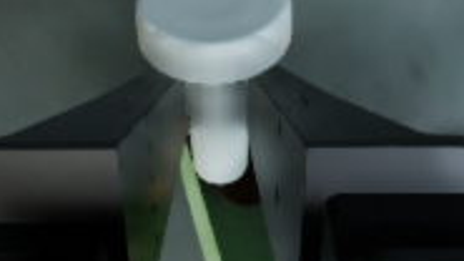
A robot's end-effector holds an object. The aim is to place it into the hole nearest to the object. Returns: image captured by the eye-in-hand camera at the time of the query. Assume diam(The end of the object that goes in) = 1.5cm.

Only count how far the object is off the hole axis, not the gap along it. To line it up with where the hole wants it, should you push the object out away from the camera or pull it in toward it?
Pull in
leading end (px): (220, 163)
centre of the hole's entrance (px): (246, 180)
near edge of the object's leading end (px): (220, 184)
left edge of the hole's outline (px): (216, 180)
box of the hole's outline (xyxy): [216, 156, 276, 205]
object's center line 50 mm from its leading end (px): (213, 12)
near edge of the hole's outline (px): (247, 205)
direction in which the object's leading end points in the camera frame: [0.06, 0.69, 0.72]
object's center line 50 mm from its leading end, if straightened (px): (215, 20)
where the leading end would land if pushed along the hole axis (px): (220, 175)
